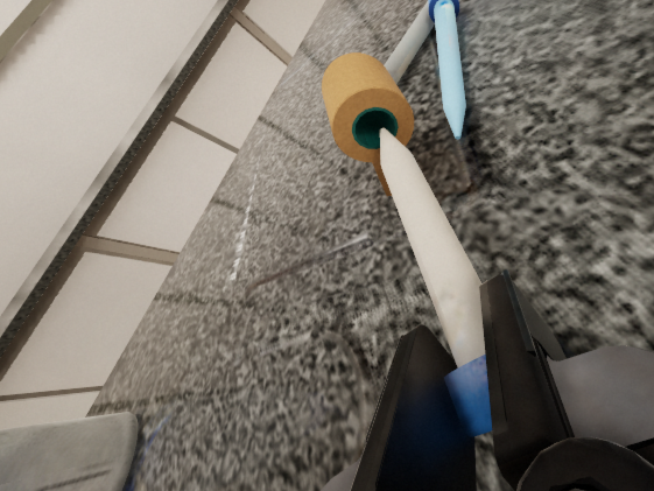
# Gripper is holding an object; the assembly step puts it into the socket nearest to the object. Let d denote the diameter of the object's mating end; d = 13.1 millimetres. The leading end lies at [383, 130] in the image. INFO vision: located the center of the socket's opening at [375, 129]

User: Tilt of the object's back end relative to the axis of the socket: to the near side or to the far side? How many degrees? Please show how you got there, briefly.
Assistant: If it were straight, the object would be seen about 35° from end-on
It's seen about 35° from end-on
Its back end leans 35 - 35 = 0°
Answer: 0°
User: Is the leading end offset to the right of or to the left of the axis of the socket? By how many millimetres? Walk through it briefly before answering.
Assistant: Leading end at [383, 130], socket at [375, 129]
Gap along the axis ≈ 2.9 mm
Pushed straight in, it lands at [381, 127]
Its miss has a component of 6.1 px right
Scale that way ≈ 2.24 px/mm
Offset = 6.1 / 2.24 = 2.7 mm
Answer: Right, 2.7 mm
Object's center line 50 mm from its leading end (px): [421, 215]
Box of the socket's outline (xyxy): [354, 110, 395, 146]
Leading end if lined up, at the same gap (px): [377, 133]
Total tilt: 1°
